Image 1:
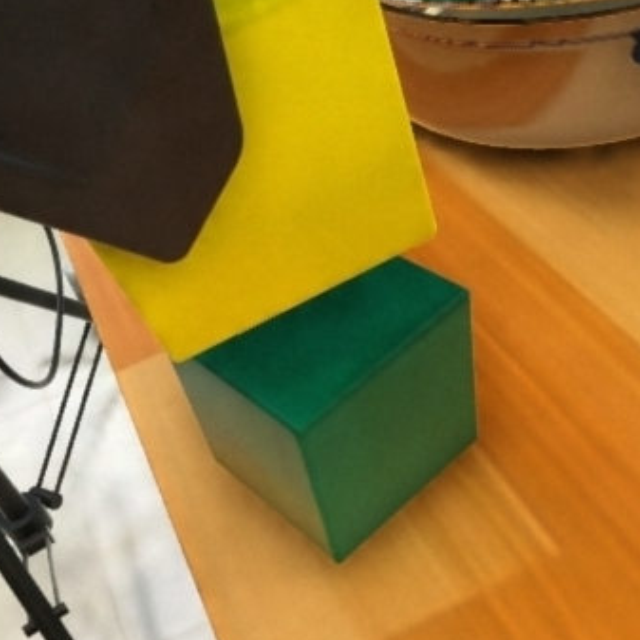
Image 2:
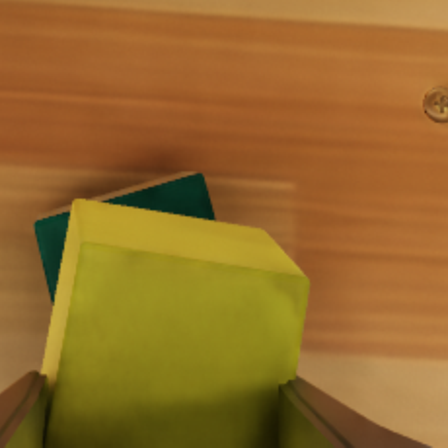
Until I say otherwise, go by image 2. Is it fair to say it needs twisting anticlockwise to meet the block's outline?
Yes

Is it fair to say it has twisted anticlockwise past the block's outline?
No

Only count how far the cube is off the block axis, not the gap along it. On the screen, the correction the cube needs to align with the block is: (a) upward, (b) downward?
(a) upward

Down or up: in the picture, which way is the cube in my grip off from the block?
down

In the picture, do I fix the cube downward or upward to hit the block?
Fix it upward in the picture.

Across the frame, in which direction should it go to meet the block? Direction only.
left

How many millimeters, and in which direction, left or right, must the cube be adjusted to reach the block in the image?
0.7 mm, left

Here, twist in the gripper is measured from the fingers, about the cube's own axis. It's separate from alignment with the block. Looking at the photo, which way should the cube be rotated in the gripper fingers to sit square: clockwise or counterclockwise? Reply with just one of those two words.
counterclockwise

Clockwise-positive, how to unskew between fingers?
-10°

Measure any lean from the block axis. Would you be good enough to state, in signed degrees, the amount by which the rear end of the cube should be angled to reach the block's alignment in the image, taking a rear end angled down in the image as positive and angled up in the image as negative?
-9°

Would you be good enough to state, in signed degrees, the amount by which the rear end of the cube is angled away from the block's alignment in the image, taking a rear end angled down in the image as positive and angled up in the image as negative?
+9°

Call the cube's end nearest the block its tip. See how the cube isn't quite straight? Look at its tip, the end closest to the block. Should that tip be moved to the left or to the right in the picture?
Right

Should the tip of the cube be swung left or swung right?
It should be swung right.

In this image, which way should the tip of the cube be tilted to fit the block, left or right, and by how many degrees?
Right, 2 degrees
